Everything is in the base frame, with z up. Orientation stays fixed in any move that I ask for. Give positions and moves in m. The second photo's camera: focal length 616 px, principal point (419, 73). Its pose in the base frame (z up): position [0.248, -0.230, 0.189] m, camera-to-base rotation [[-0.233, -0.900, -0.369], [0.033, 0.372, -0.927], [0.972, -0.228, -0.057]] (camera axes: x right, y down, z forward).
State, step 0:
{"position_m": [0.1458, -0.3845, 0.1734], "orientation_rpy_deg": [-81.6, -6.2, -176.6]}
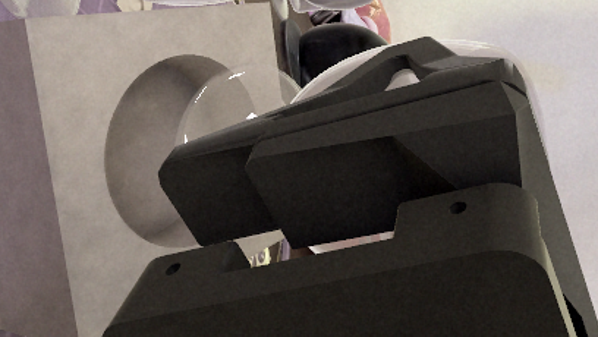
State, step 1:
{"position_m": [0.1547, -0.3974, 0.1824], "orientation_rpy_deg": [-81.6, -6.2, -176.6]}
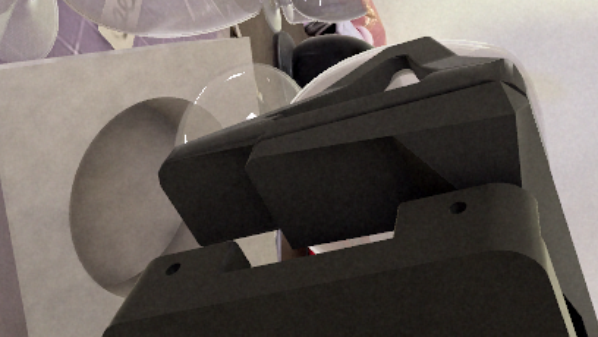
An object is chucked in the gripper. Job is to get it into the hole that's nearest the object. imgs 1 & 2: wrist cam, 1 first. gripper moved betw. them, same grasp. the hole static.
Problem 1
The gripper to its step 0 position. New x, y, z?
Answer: [0.1458, -0.3845, 0.1734]
